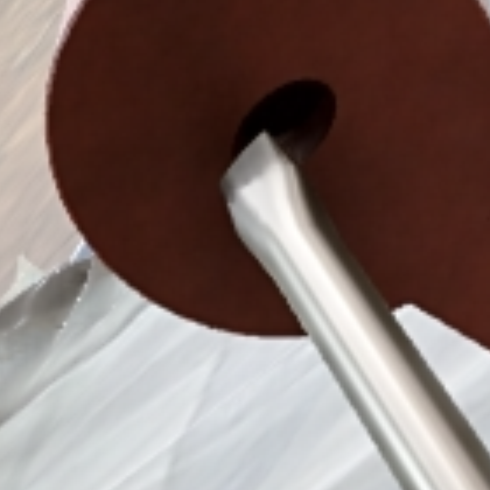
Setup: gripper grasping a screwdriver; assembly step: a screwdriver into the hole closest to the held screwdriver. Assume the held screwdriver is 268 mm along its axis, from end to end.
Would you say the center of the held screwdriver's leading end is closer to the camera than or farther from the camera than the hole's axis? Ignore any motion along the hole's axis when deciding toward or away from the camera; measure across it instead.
farther
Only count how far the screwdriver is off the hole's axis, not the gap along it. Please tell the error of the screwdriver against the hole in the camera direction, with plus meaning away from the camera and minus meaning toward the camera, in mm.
+2.7 mm
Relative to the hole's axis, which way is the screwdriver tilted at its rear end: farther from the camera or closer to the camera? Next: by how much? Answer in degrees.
2° closer
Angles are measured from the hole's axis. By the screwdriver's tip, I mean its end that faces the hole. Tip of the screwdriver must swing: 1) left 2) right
2
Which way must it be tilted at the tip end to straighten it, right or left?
right
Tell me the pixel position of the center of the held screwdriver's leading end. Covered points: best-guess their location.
(243, 159)
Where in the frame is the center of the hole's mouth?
(283, 129)
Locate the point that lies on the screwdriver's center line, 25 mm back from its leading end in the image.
(297, 242)
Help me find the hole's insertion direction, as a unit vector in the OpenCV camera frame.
[-0.14, -0.40, 0.91]
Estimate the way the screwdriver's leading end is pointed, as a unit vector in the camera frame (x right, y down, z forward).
[-0.35, -0.36, 0.86]
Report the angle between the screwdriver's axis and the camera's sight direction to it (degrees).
22
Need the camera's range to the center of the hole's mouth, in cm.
25.9 cm
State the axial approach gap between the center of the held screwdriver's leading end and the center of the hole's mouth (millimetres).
1.7
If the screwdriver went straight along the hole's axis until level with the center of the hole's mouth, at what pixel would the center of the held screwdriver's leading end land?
(243, 153)
